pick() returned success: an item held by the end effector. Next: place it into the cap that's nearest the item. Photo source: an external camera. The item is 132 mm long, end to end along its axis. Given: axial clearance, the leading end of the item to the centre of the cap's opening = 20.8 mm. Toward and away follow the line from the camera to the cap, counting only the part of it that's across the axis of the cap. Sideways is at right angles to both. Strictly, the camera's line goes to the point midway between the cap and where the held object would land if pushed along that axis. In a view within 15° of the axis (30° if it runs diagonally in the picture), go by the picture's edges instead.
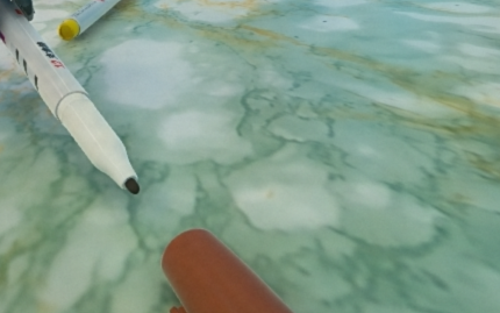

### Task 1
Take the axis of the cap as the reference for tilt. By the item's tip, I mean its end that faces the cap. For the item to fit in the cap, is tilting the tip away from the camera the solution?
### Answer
No
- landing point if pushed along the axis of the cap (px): (187, 253)
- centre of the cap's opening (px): (188, 254)
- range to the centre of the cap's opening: 7.7 cm
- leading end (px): (137, 192)
